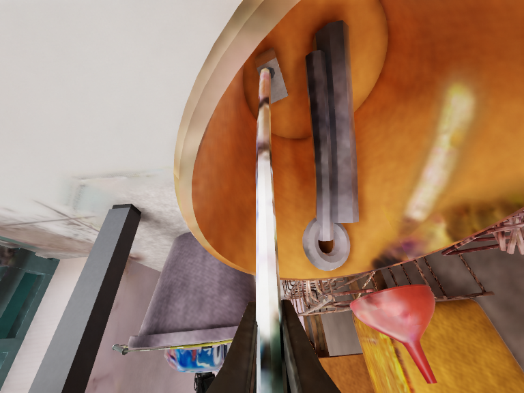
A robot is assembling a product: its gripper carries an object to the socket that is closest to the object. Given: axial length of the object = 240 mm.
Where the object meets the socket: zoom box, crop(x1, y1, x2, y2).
crop(200, 30, 300, 130)
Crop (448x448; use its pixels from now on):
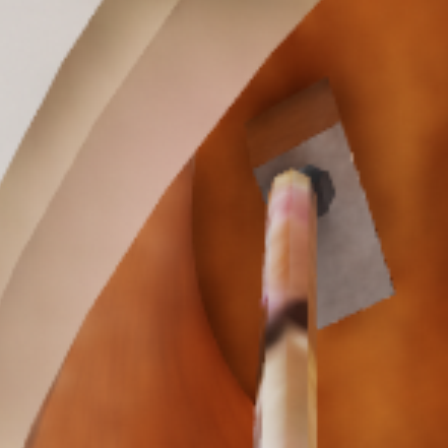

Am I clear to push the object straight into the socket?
No. Tilt the object's rear end 5° right, pivoting on its leading end. Shift the object 0.37 cm right and 0.13 cm farther from the camera. Then guide it straight in.
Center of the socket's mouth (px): [309, 194]
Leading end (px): [292, 195]
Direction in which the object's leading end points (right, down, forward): [0.00, -0.85, 0.53]
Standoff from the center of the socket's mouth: 0.13 cm
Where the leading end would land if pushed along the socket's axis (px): [291, 193]
